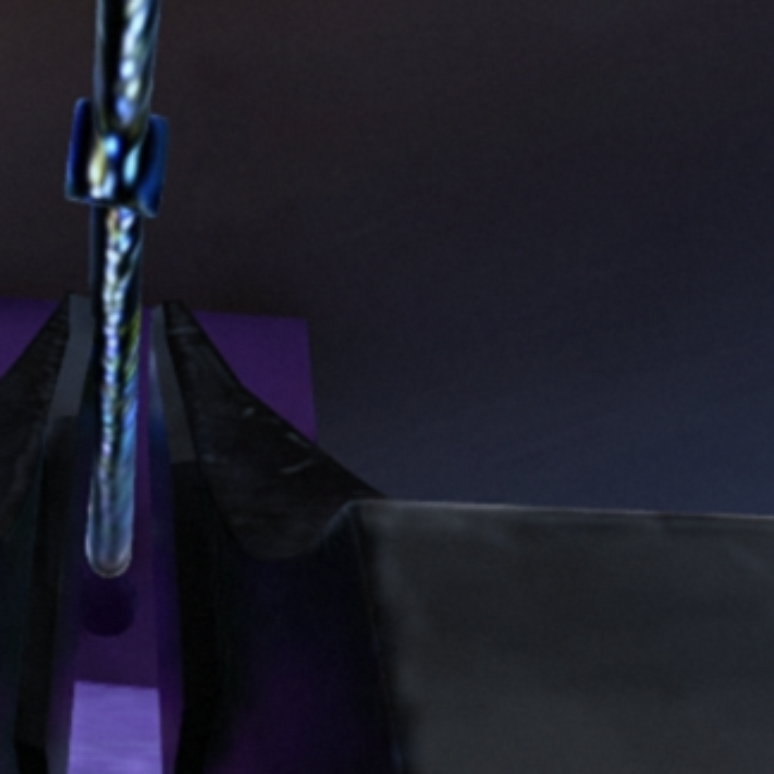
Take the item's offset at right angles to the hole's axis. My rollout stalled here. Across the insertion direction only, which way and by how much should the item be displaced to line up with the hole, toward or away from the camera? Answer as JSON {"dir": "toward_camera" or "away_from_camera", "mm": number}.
{"dir": "toward_camera", "mm": 6}
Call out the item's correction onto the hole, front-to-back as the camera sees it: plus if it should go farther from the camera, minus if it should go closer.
-6 mm
